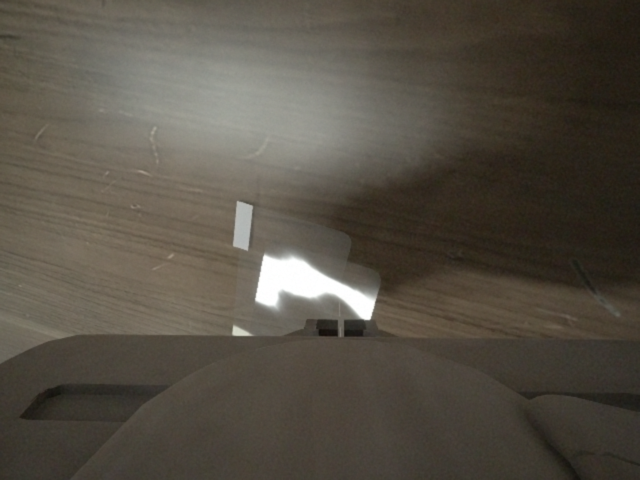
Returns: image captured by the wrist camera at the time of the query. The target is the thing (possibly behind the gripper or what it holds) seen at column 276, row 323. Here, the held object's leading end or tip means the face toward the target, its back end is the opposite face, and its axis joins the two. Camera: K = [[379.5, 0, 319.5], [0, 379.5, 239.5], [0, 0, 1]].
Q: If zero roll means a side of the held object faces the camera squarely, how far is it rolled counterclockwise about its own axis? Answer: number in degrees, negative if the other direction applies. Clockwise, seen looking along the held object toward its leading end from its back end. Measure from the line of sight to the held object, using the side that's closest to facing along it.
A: 11.2
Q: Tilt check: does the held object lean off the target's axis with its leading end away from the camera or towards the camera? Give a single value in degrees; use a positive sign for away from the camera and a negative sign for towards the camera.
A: 13.9
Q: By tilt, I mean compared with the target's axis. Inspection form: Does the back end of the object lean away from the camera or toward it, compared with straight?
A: The back end leans 13.9° toward the camera.
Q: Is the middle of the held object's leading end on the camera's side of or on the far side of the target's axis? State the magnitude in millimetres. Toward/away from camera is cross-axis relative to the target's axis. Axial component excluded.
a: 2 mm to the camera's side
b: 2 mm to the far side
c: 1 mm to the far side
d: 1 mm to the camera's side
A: b
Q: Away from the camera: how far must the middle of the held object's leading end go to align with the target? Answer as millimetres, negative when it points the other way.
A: -2
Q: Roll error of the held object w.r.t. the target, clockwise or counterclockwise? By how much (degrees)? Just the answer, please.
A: Counterclockwise, 1.1°
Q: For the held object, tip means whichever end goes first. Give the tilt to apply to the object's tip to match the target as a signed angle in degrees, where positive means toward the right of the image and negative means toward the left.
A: -4.9°
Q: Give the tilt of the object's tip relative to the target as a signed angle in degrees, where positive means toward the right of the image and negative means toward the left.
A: +4.9°
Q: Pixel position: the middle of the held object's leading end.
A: (293, 380)
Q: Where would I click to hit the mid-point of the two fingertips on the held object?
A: (341, 334)
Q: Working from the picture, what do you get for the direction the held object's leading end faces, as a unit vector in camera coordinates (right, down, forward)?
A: [0.24, -0.25, 0.94]
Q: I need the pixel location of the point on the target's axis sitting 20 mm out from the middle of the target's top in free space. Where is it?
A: (264, 346)
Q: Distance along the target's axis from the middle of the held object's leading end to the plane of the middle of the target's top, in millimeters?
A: 32 mm
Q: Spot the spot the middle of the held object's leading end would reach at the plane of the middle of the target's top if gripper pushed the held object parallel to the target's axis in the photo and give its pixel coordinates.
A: (309, 340)
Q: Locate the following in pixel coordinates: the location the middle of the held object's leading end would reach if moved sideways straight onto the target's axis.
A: (256, 361)
